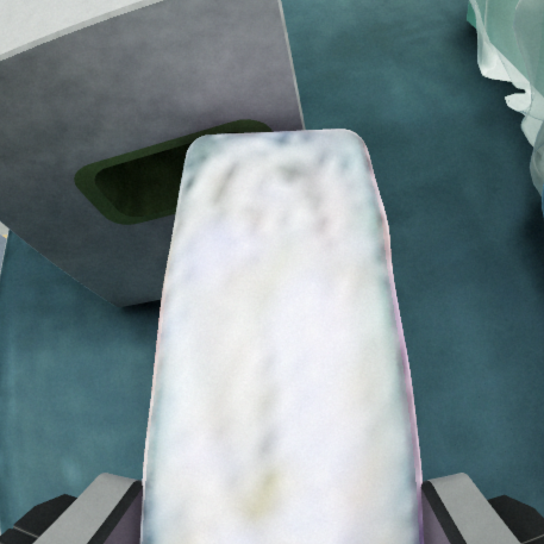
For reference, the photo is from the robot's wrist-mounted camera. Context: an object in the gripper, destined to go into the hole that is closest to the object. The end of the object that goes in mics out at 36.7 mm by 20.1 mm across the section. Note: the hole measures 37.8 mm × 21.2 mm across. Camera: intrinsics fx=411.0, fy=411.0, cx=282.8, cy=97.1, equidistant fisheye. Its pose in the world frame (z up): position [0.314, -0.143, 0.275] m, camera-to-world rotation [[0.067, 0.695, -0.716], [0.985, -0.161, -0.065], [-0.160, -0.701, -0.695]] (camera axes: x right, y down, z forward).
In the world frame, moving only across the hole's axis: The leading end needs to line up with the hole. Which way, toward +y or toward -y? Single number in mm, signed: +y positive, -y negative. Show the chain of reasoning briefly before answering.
Move to the right ≈ -22.1 mm, along [-0.18, 0.97, -0.15]
Move further from the camera ≈ 9.3 mm, along [0.03, -0.14, -0.99]
y: -22.1 × 0.97 + 9.3 × -0.14 = -22.7 mm
So: -22.7

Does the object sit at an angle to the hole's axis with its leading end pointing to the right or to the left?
right

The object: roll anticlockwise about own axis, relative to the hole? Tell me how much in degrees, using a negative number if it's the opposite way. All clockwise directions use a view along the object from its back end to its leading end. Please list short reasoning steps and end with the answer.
Across its leading end, its midline runs from [202, 155] to [354, 149]
Matched to the hole, that would run from [205, 160] to [355, 143]
So it's rolled about 7° clockwise
So: -7

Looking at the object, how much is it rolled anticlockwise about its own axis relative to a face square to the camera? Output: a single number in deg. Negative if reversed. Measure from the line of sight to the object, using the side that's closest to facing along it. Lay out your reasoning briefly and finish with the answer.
Across its leading end, its midline runs from [202, 155] to [354, 149]
Square to the camera, that would run from [202, 153] to [354, 151]
So it's rolled about 2° anticlockwise
So: +2

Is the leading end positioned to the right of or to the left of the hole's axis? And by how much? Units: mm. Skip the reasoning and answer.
22.1 mm right

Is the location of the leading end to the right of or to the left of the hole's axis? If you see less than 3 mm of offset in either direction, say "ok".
right

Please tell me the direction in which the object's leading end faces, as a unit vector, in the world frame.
[-1.00, 0.05, -0.02]

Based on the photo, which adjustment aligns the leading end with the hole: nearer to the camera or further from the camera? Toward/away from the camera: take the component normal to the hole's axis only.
further

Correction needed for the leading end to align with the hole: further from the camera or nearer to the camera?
further

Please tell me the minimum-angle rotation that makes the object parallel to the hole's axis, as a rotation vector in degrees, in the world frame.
[0, 1, 13]

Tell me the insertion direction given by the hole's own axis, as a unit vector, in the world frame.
[-0.98, -0.18, 0.00]

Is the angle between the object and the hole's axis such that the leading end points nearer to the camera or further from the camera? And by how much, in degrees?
1 degree nearer
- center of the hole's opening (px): [180, 179]
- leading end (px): [278, 152]
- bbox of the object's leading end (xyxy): [199, 123, 355, 177]
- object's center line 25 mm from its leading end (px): [280, 265]
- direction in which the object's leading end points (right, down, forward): [-0.02, -0.69, 0.72]
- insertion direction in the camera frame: [-0.25, -0.65, 0.72]
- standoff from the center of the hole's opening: 5.4 mm
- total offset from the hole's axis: 24.0 mm
